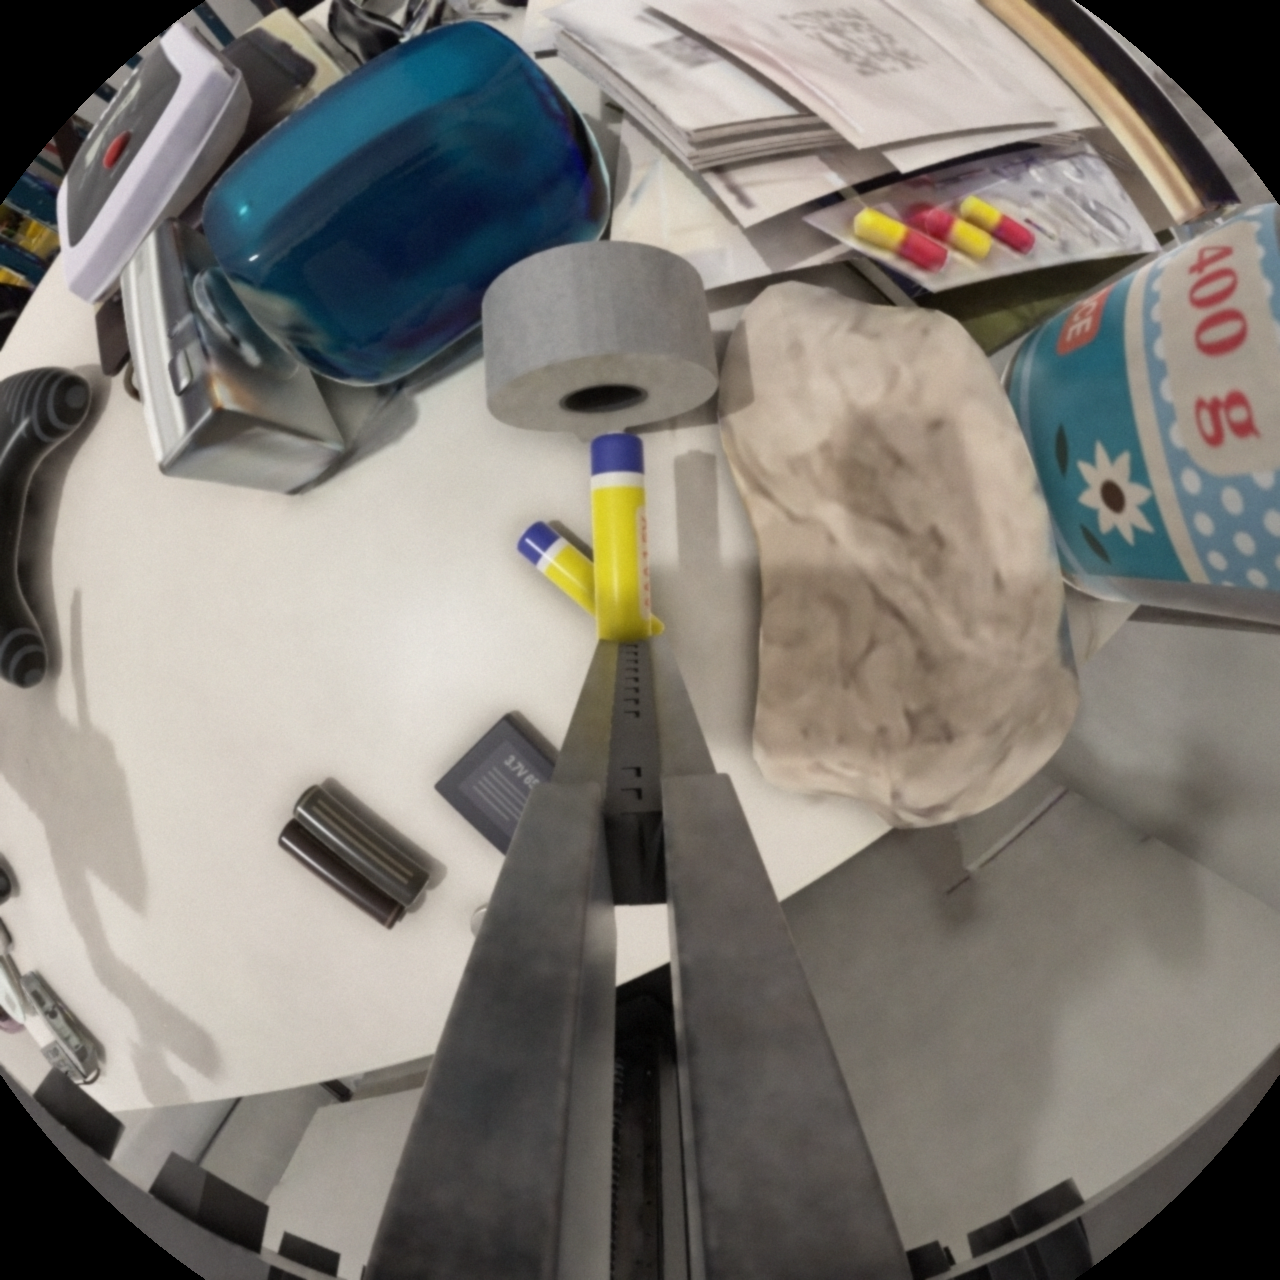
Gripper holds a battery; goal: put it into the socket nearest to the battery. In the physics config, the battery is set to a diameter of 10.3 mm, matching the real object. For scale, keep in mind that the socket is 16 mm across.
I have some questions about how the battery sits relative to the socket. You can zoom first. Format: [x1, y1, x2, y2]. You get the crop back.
[480, 300, 830, 650]
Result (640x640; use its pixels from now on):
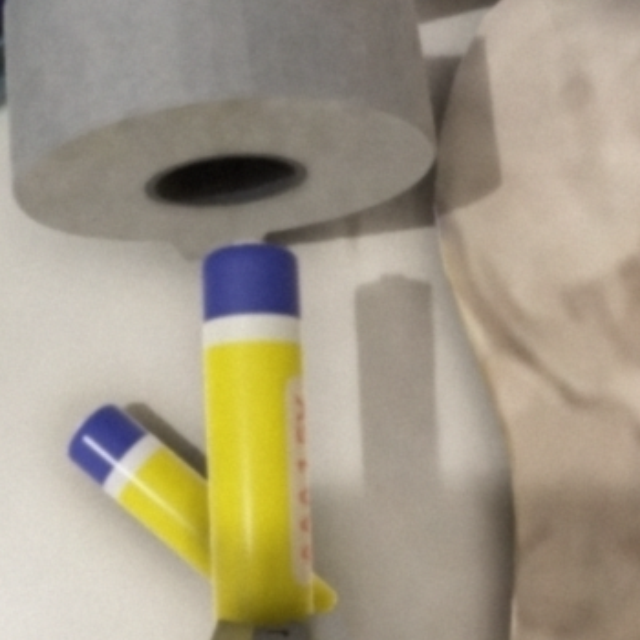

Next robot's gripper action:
Tilt the battery's back end 4 degrees right, pivoting on its leading end. Move the battery 5.3 mm farther from the camera. Then push it straight in.
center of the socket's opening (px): [225, 182]
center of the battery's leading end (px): [249, 243]
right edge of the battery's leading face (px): [293, 241]
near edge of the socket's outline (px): [222, 157]
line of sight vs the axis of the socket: 71 degrees
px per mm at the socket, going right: 9.0
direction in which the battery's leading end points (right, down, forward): [-0.04, -0.99, -0.11]

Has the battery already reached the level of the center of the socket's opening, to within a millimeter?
no
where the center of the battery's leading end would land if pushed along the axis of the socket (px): [240, 164]
